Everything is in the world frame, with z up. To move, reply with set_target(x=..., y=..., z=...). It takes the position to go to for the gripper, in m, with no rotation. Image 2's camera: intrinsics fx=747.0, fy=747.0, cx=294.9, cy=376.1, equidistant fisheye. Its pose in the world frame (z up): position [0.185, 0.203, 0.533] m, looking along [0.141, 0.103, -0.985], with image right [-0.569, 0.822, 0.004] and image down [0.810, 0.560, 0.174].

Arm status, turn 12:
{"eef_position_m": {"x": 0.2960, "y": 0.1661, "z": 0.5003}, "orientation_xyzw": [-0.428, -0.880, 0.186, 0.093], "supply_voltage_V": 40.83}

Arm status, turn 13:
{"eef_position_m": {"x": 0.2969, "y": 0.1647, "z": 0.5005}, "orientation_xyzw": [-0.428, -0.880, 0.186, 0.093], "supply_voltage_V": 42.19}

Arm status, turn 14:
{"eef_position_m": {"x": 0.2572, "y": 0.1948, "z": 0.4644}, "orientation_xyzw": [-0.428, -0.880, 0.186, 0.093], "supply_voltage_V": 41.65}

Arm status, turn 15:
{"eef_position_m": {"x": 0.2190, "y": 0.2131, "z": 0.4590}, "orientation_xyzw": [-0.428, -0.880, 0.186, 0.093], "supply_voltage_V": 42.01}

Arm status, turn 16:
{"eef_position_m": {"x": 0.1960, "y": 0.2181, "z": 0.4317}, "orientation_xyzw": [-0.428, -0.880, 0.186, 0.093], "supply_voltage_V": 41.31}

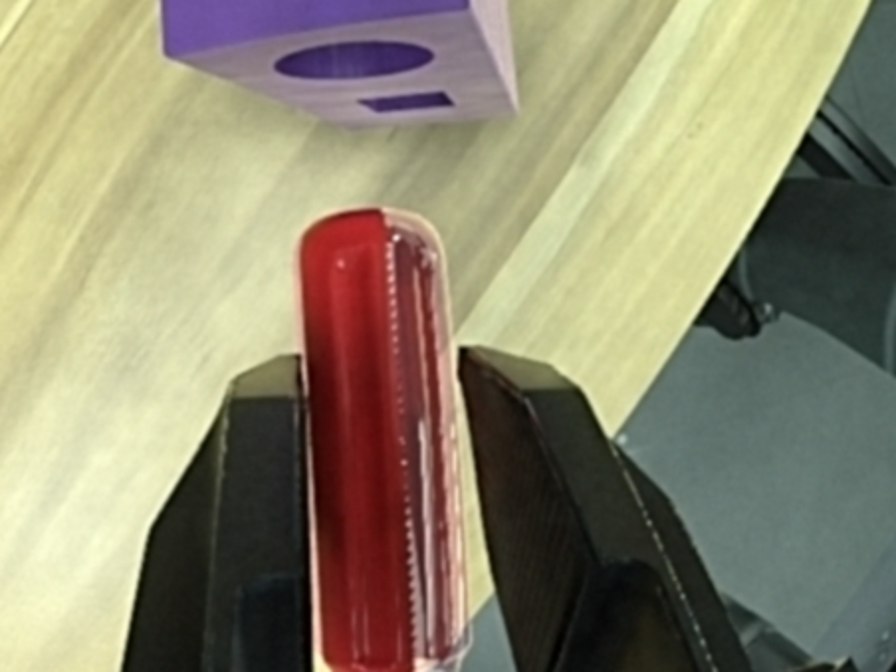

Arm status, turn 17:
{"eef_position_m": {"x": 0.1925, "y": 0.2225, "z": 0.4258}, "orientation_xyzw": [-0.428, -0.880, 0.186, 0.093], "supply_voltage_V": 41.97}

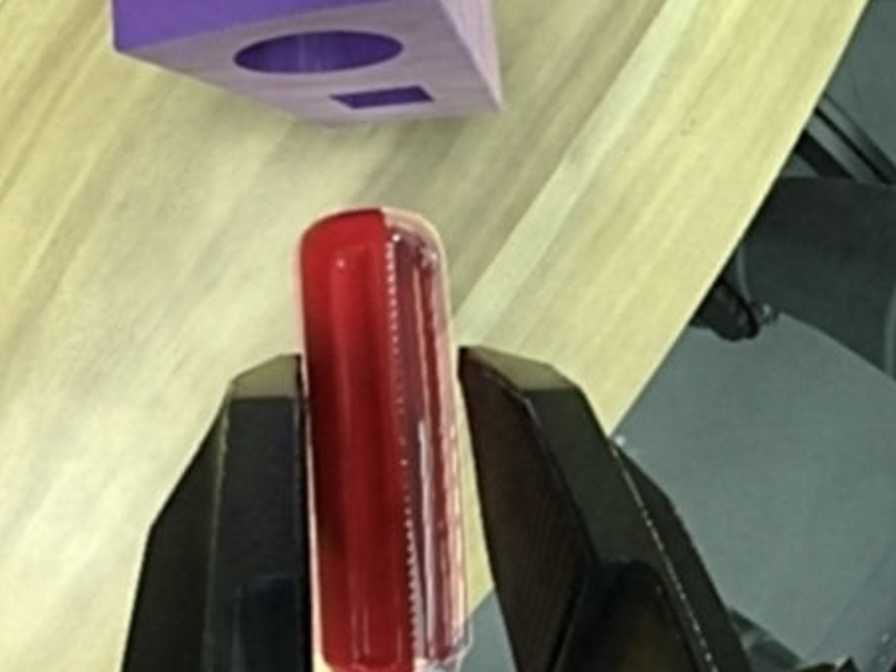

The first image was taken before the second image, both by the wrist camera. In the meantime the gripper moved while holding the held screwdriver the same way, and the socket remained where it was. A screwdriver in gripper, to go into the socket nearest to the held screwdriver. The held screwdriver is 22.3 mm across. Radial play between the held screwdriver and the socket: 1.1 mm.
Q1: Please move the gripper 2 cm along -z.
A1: set_target(x=0.1925, y=0.2225, z=0.4058)
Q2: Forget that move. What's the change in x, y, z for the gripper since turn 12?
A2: {"x": -0.1035, "y": 0.0564, "z": -0.0745}
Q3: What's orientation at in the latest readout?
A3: [-0.428, -0.880, 0.186, 0.093]
